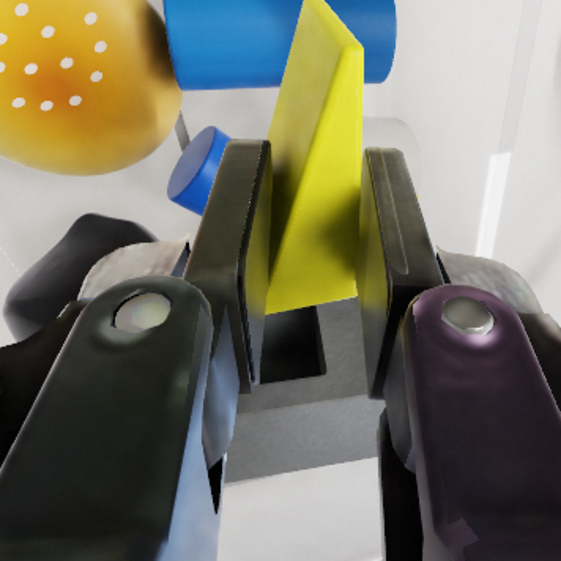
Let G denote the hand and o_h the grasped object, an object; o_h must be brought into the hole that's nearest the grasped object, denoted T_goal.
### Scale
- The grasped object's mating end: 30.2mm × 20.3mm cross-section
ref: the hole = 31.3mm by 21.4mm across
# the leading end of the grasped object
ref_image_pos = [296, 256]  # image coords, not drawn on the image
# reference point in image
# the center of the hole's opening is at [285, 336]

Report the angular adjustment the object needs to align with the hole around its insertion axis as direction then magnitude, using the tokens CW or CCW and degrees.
CW 4
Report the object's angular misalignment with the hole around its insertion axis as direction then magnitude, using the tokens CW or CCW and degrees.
CCW 4
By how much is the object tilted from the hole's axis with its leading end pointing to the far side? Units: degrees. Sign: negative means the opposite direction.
0
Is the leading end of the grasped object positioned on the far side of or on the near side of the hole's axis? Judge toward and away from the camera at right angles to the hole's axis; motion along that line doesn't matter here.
Near side
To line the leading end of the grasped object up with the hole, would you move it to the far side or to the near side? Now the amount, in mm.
18 mm to the far side
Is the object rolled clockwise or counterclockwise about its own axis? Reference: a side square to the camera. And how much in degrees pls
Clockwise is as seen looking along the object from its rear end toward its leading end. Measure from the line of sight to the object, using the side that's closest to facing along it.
4° counterclockwise
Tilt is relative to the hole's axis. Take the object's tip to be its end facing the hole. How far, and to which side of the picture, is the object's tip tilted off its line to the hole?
2° to the right
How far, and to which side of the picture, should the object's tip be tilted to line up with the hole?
2° to the left
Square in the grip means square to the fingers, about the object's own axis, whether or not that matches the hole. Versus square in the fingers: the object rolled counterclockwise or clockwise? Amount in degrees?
11° counterclockwise
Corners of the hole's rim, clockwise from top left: [249, 302], [314, 294], [327, 374], [250, 385]
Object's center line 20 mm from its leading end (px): [286, 176]
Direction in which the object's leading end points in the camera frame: [0.01, 0.77, 0.64]
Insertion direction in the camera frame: [-0.01, 0.78, 0.63]
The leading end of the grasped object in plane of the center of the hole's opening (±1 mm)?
No
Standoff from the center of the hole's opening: 48 mm
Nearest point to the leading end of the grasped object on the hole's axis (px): [270, 207]
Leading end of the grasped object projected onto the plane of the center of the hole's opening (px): [306, 386]
